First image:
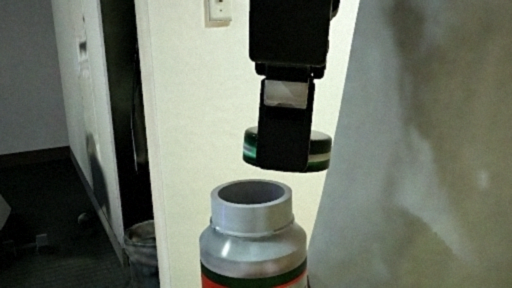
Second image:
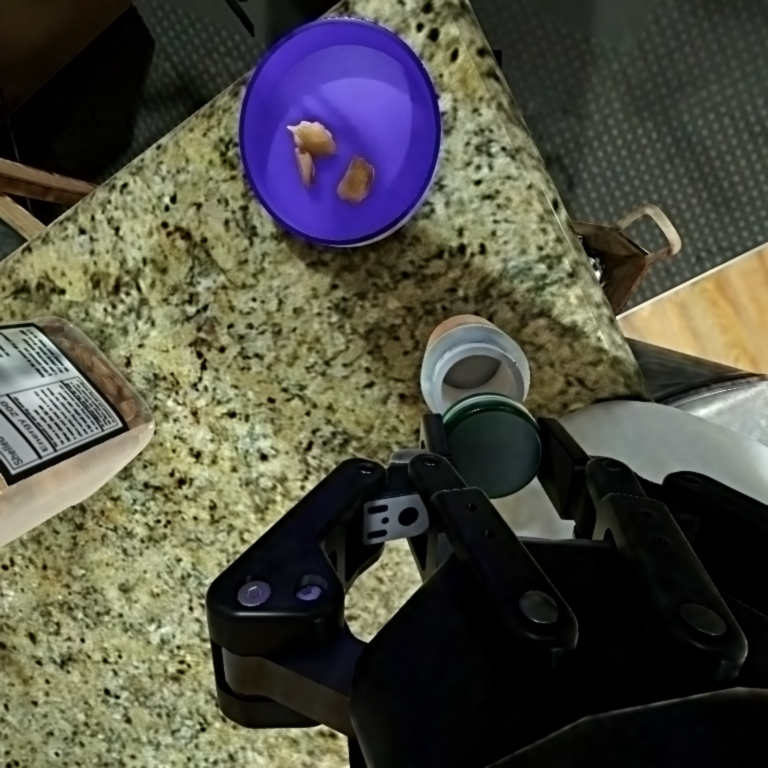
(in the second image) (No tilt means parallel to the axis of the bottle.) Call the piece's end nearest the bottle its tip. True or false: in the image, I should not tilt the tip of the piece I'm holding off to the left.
True
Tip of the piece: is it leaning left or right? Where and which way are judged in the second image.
Left.
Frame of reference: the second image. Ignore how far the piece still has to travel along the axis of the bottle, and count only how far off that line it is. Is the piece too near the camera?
No
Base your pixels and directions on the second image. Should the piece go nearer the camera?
Yes
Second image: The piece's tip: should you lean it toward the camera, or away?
away
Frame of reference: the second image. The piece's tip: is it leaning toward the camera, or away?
toward
